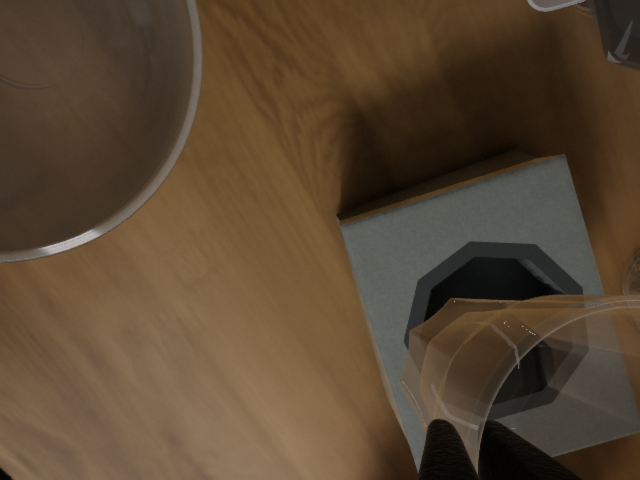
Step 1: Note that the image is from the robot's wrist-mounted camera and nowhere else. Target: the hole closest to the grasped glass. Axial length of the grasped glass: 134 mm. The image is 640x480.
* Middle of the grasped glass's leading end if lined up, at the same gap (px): (508, 340)
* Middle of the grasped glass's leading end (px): (472, 370)
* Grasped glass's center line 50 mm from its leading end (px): (512, 394)
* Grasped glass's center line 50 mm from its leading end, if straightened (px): (502, 411)
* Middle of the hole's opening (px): (496, 330)
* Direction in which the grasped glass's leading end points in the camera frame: [-0.04, 0.04, 1.00]
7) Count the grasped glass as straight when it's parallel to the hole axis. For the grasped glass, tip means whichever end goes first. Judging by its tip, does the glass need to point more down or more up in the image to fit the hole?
up
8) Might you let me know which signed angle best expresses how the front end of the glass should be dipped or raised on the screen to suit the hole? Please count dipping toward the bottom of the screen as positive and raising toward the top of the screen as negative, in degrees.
-7.5°
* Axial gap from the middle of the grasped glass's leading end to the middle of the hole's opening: 0.0202 m
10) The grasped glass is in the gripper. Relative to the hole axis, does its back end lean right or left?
Right
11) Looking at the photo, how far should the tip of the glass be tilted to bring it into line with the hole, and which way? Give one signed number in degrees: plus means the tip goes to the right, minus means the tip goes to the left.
4.5°
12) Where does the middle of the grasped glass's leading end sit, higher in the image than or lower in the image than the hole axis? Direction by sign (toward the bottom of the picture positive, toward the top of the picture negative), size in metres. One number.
0.0143
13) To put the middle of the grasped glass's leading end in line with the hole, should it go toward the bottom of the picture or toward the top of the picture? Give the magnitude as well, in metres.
Up, 0.0143 m
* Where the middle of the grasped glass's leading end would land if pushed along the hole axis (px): (463, 358)
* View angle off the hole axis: 19.9°
